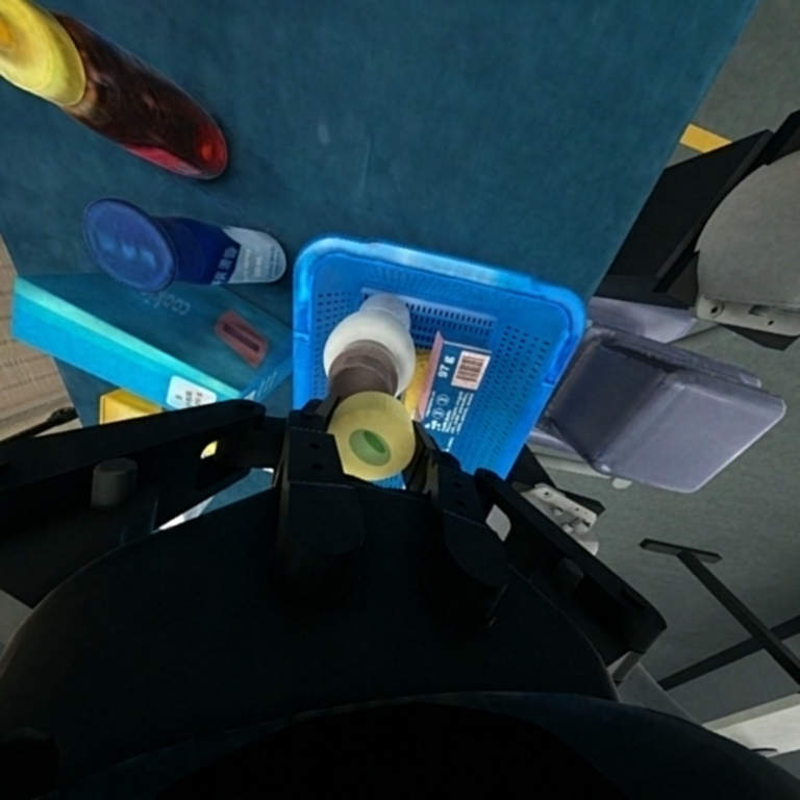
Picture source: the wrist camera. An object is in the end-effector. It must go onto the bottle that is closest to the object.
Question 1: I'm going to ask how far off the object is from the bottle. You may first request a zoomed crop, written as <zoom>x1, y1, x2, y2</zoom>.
<zoom>260, 330, 440, 510</zoom>
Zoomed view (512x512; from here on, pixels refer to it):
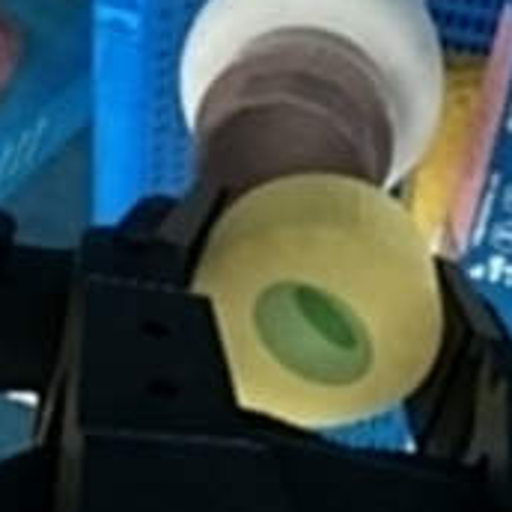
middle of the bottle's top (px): (282, 179)
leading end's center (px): (320, 272)
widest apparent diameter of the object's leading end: 227 px
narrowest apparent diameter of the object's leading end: 189 px
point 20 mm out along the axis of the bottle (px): (263, 232)
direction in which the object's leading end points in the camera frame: [-0.04, -0.46, 0.89]
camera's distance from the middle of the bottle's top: 13.7 cm
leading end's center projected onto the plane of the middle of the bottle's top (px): (329, 229)
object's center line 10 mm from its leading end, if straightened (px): (314, 306)
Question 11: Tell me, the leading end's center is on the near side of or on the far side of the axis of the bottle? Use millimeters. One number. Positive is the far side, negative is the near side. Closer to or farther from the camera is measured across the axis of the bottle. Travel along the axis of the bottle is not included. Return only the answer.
8.1
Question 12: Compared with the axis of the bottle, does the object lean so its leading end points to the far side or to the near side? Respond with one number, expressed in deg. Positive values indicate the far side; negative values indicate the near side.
1
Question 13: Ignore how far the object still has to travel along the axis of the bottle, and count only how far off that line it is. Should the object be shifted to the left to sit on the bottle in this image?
Yes
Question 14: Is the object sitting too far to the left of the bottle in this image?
No
